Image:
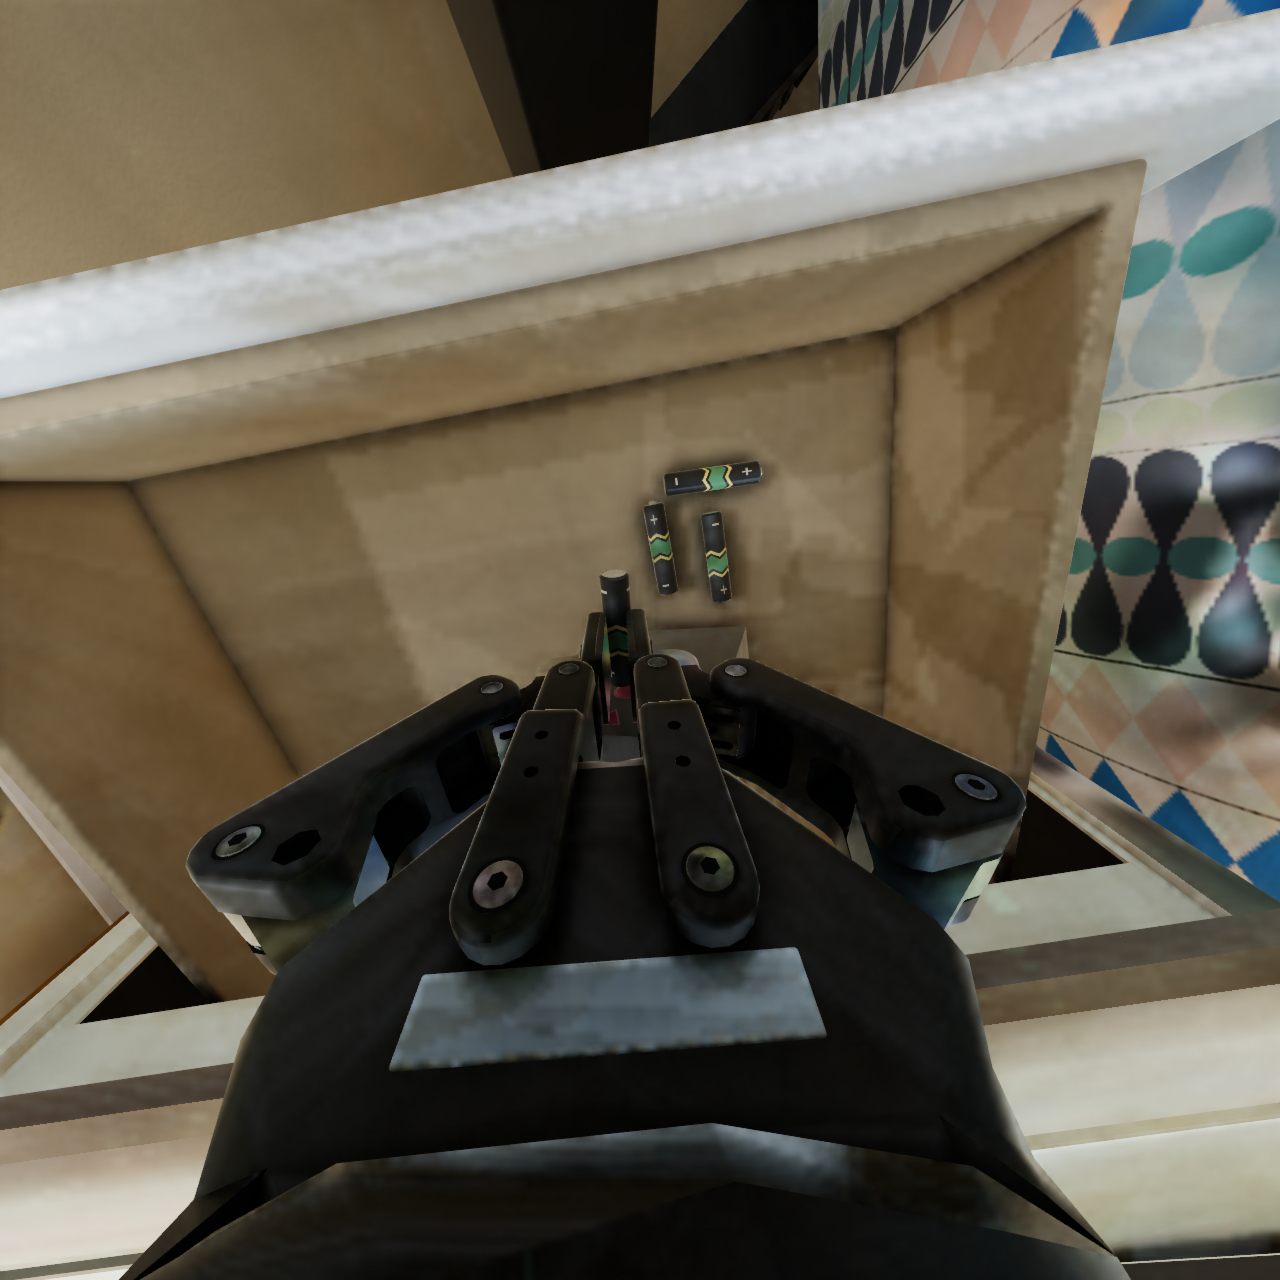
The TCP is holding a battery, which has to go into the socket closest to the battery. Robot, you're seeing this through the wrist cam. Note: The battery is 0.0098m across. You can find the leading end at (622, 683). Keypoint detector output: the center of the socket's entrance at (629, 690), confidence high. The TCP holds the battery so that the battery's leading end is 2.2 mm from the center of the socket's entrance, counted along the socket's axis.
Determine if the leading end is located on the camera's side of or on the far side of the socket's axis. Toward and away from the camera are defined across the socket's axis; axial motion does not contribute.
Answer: far side
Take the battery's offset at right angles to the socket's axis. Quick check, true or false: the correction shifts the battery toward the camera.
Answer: True
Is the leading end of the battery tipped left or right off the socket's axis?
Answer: left
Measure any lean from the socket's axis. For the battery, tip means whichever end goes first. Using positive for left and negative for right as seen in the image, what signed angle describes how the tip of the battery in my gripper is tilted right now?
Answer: 7°
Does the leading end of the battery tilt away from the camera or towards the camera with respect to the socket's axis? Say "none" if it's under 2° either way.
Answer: away
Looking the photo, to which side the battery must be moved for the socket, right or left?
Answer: Right
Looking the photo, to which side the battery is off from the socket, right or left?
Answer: Left
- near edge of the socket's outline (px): (631, 696)
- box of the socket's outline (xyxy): [616, 683, 643, 697]
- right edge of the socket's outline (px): (643, 686)
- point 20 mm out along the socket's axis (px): (619, 641)
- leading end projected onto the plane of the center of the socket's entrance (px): (624, 689)
